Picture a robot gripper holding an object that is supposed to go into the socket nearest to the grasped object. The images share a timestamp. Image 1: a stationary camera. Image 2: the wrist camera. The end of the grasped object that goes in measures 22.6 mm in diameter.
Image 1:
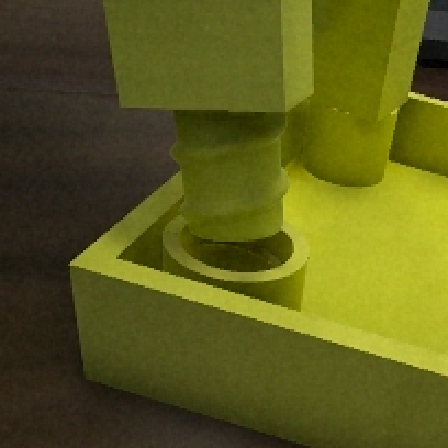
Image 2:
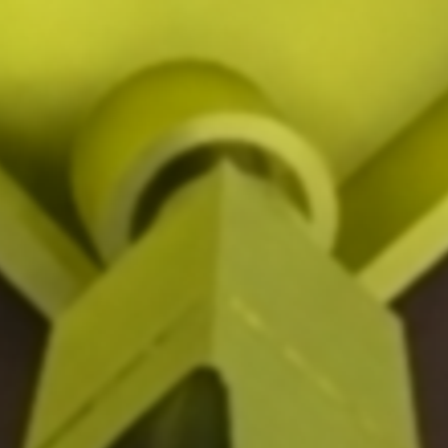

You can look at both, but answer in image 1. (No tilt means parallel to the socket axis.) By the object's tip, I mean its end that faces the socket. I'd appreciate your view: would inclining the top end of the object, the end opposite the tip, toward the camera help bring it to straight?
Yes
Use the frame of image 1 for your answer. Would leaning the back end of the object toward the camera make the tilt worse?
No
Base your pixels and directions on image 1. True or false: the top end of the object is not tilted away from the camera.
False
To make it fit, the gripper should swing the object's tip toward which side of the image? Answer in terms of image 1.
Left
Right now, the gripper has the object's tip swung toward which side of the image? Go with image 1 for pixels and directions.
Right
